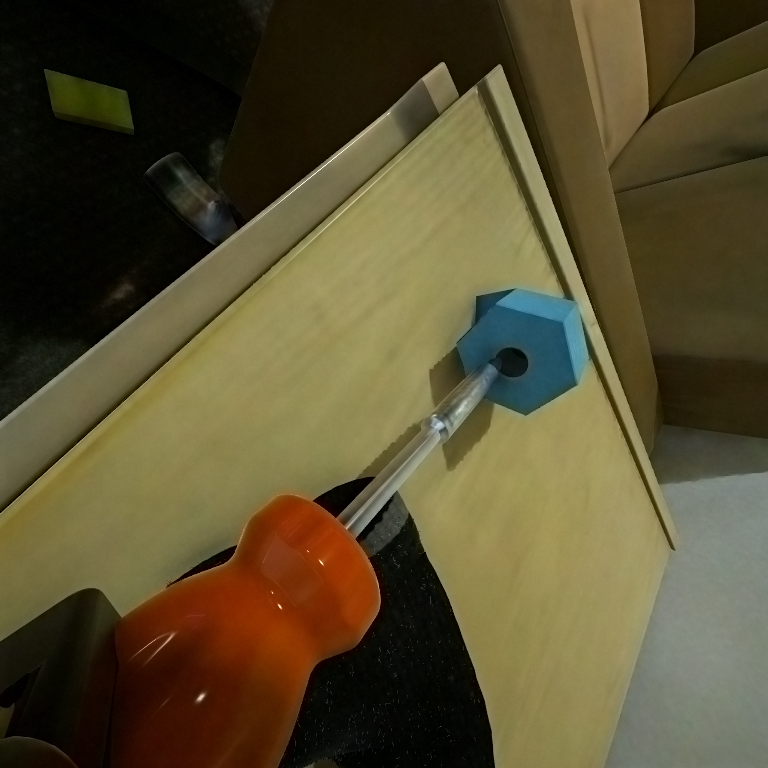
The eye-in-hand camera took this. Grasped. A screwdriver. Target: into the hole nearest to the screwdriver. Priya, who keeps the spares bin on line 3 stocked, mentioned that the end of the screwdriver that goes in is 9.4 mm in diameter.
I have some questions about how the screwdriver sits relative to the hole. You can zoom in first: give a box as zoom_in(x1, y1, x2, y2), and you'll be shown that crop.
zoom_in(460, 300, 560, 400)
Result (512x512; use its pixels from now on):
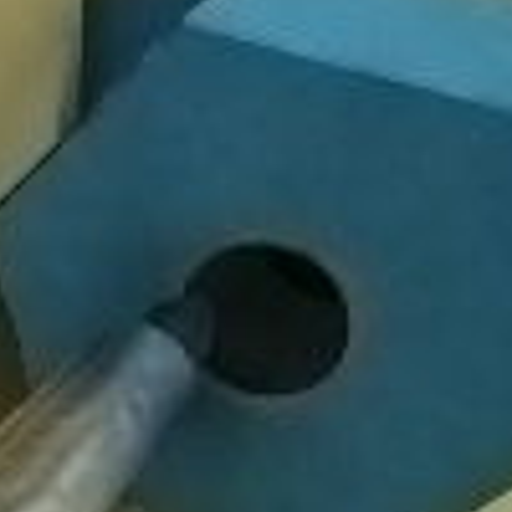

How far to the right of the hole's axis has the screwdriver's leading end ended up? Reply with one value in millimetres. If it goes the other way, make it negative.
-4.9

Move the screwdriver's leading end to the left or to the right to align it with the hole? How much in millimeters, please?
Right, 4.9 mm

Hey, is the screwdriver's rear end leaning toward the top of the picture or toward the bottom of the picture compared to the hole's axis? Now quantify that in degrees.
0°

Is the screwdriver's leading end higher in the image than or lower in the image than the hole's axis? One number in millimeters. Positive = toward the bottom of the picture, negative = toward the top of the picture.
-0.1
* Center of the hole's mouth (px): (262, 321)
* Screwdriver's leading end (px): (202, 305)
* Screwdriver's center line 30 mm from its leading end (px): (64, 456)
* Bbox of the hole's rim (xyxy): [179, 243, 349, 396]
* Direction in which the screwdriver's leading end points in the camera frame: [0.58, -0.42, 0.70]

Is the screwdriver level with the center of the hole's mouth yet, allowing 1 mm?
Yes
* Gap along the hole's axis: 0.4 mm
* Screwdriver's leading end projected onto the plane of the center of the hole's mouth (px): (203, 304)
